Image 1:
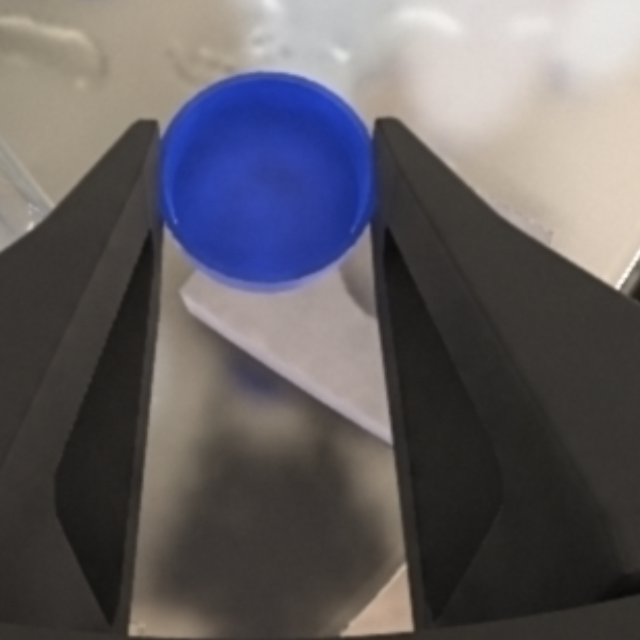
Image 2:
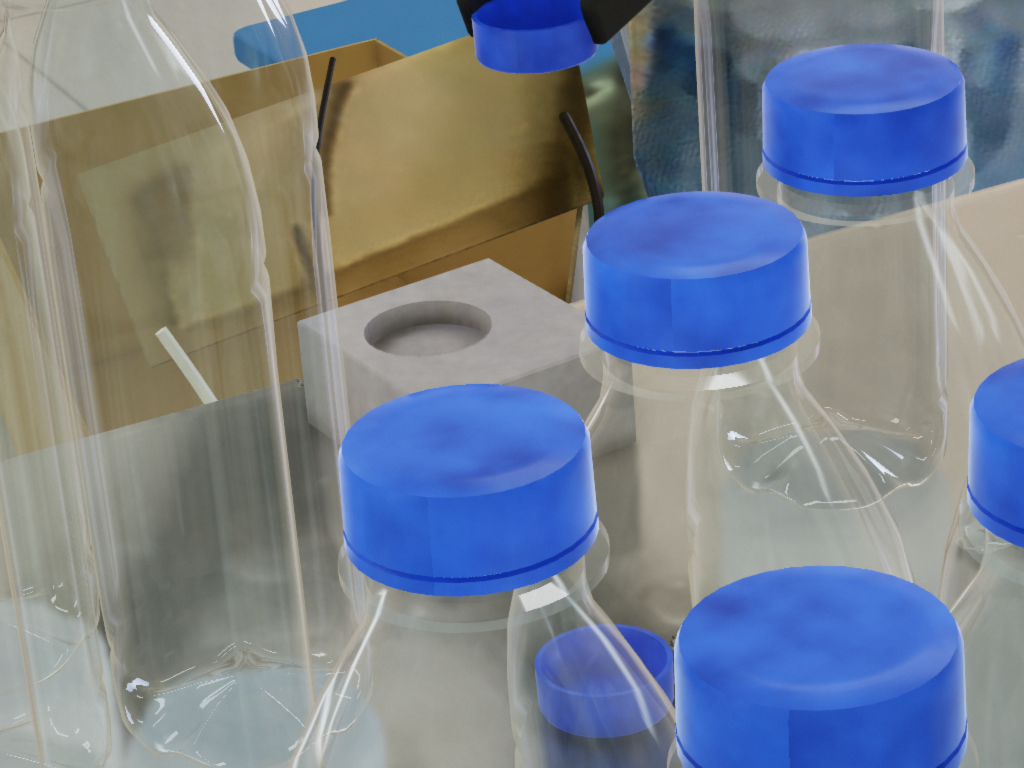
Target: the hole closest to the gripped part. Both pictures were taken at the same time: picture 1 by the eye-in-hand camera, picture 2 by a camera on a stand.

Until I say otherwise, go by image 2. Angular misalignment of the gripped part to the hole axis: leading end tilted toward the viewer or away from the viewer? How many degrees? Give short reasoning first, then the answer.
Leading end at (537, 55)
10 mm back along its center line: (534, 15)
If it were straight, that would be at (534, 15)
The difference has a component of 0.5 px away from the viewer
At about 1.45 px/mm, that's 0.5 / 1.45 = 0.3 mm
Its upper end leans asin(0.3 / 10) = 2° that way, so its leading end points toward the viewer
=> 2° toward
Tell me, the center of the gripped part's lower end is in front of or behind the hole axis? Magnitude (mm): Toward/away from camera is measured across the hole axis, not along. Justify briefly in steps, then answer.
Image 2: leading end at (537, 55), hole at (428, 328)
Image 1: leading end at (265, 195), hole at (410, 258)
Let g be the gap along the axis, d the offset away from image 2's camera, and s the offset to the right in image 2
s ≈ 31.9 mm
In image 2 it looks 61.9 mm out along the axis: 0.9 g + 0.43 d - 0.01 s = 61.9
In image 1 it looks -22.1 mm across the axis (right is positive): 0.86 d - 0.5 s = -22.1
Solving: g = 72.5 mm, d = -7.2 mm
=> 7.2 mm in front
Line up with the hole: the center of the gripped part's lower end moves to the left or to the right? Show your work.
Leading end at (537, 55), hole at (428, 328)
Gap along the axis ≈ 72.0 mm
Pushed straight in, it lands at (557, 329)
Its miss has a component of 128.5 px to the right
Scale that way ≈ 4.03 px/mm
Offset = 128.5 / 4.03 = 31.9 mm
=> Left
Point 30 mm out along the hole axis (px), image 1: (433, 223)
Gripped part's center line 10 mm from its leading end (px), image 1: (266, 175)
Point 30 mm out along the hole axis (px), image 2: (417, 217)
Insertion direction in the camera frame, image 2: [0.07, 0.89, 0.44]
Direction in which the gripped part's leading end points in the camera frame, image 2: [0.08, 0.91, 0.41]
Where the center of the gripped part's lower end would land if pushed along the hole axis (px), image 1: (266, 290)
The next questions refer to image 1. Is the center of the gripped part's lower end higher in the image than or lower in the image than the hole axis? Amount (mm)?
6.2 mm lower
